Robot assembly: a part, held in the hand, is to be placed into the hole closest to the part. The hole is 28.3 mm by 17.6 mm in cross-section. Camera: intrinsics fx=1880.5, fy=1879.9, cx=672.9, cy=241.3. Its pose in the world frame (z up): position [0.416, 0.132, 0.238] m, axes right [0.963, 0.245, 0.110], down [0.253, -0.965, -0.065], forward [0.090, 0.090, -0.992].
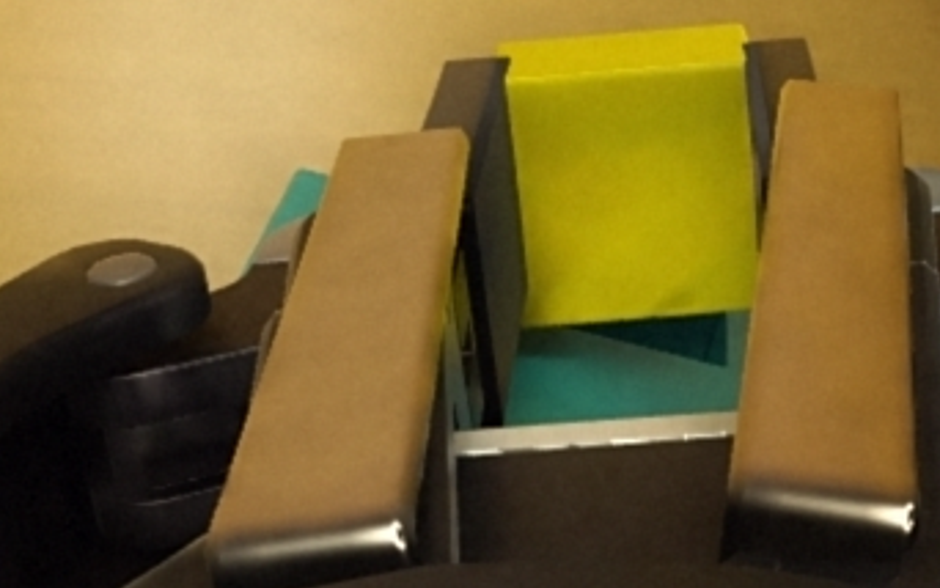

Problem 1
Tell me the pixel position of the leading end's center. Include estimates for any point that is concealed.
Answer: (641, 292)

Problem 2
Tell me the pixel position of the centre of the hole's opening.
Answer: (604, 299)

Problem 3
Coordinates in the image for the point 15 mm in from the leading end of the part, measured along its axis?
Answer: (629, 156)

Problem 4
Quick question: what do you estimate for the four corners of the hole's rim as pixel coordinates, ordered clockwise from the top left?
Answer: (490, 234), (726, 295), (727, 368), (471, 303)

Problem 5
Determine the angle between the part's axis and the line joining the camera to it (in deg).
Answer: 68

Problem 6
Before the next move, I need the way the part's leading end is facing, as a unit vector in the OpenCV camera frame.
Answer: [0.08, 0.93, 0.35]

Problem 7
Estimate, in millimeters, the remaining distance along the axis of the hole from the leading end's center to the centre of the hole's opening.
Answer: 7.4 mm

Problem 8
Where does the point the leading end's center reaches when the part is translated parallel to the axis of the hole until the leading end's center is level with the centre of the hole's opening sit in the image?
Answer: (623, 353)

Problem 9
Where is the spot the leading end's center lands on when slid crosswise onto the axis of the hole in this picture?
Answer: (622, 240)

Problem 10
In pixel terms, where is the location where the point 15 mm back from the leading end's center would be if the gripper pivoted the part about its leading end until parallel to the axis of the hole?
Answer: (680, 164)

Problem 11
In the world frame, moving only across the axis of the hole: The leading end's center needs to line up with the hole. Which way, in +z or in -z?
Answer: -z

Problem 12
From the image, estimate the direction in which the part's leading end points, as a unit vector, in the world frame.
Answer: [0.35, -0.85, -0.40]

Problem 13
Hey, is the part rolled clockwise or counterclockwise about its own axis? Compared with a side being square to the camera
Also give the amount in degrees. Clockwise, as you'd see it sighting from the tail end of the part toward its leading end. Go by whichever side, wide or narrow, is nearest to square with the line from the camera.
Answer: 2° clockwise

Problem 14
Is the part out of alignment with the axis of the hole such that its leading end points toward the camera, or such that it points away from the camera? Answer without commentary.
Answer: Toward

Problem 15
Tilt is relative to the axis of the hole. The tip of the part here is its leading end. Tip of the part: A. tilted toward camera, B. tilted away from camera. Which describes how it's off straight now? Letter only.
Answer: A

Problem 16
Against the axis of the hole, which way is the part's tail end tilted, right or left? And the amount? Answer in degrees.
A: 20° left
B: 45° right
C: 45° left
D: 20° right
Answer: A

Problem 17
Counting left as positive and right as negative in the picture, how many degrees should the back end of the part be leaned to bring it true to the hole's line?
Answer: -20°

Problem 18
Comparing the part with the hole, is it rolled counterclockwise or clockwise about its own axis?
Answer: Counterclockwise

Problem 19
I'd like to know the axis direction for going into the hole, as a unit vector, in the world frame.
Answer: [0.00, -0.87, -0.49]

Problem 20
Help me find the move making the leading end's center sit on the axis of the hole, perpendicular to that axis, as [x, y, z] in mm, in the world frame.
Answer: [-2.7, 5.5, -9.8]

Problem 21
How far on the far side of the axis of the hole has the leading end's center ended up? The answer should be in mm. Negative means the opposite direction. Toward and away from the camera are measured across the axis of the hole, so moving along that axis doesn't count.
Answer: -11.0

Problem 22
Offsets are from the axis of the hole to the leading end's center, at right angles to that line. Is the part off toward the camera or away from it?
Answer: toward
